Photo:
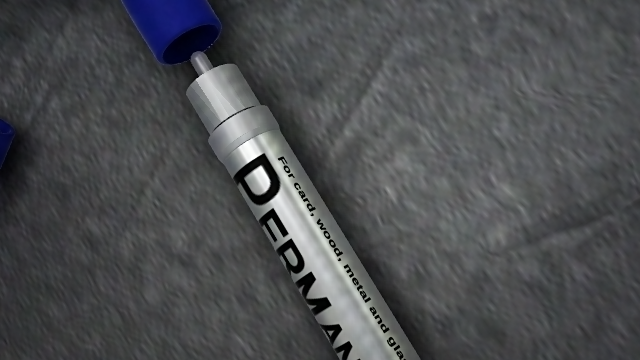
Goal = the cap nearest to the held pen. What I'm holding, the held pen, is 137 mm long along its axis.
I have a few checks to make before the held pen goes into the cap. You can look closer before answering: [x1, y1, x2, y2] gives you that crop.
[100, 0, 370, 270]
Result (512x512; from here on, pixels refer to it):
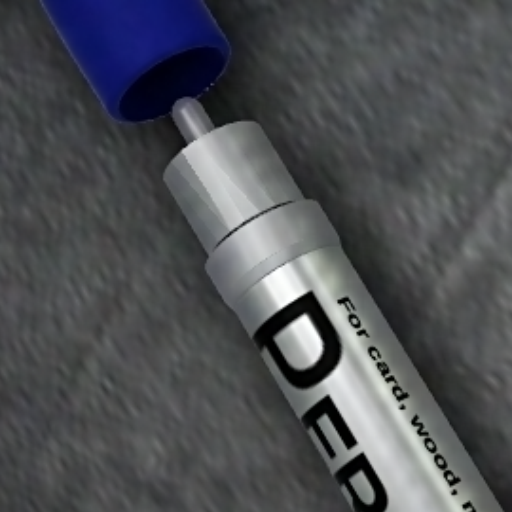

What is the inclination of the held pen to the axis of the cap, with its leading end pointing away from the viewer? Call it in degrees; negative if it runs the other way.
1

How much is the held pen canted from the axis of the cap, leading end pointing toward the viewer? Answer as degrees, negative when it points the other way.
-1
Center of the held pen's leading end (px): [180, 100]
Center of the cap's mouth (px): [172, 84]
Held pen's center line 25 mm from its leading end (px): [287, 277]
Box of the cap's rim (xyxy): [119, 46, 224, 120]
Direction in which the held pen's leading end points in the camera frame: [-0.52, -0.84, 0.16]
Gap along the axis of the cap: 2.8 mm
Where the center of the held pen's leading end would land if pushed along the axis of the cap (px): [168, 80]
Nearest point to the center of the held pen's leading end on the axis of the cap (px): [184, 103]
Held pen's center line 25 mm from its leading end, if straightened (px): [289, 277]
